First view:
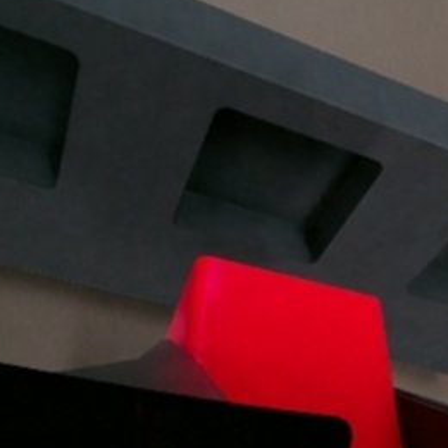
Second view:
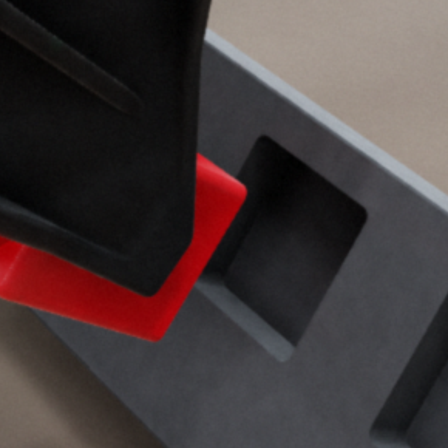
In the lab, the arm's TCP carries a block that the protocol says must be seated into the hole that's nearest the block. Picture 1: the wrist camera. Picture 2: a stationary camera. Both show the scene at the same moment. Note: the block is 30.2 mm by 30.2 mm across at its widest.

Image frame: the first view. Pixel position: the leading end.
(262, 334)

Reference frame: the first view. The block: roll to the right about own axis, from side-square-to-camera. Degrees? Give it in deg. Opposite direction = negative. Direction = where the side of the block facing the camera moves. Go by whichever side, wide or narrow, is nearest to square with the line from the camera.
+19

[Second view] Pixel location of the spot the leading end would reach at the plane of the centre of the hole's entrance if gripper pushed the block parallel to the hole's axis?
(269, 254)

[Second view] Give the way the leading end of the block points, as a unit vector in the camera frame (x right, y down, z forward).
[0.51, 0.28, 0.81]

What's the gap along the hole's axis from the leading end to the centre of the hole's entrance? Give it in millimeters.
31.3 mm

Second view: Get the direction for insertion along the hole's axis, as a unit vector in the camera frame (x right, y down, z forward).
[0.56, 0.19, 0.80]

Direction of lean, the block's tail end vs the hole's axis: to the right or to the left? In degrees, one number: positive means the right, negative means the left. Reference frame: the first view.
+2

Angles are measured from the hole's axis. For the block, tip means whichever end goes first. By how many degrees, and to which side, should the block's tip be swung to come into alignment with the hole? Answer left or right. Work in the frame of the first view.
2 degrees, right

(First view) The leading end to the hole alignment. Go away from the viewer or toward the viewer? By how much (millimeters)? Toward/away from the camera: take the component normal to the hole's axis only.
Toward, 1.8 mm

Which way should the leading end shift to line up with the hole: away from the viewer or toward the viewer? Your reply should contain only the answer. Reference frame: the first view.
Toward

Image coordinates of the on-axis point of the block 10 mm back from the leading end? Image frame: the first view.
(262, 384)

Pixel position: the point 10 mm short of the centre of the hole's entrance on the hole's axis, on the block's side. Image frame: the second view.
(237, 237)

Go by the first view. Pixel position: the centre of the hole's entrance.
(272, 196)

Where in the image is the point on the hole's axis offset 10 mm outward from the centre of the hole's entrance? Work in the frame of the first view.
(270, 233)

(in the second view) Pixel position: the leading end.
(151, 227)

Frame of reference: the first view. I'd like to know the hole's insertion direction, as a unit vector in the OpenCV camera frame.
[0.01, -0.78, 0.62]

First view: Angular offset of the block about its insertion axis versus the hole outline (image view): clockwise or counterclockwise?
counterclockwise

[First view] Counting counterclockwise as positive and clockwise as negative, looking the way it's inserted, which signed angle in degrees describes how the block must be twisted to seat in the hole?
-2°

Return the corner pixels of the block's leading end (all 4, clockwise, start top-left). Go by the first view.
(198, 251), (384, 297), (312, 398), (154, 368)

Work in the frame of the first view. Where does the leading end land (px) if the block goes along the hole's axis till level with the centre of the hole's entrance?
(270, 202)

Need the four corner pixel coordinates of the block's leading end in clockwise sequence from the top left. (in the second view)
(145, 115), (251, 190), (158, 346), (58, 261)

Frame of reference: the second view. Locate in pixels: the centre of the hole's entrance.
(272, 245)

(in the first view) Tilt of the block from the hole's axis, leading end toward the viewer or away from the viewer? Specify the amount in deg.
Away, 6°

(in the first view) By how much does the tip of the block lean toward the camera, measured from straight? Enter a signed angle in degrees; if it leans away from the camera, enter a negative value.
-6°

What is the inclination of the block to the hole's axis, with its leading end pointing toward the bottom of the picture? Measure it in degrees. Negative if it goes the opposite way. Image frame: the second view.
+6
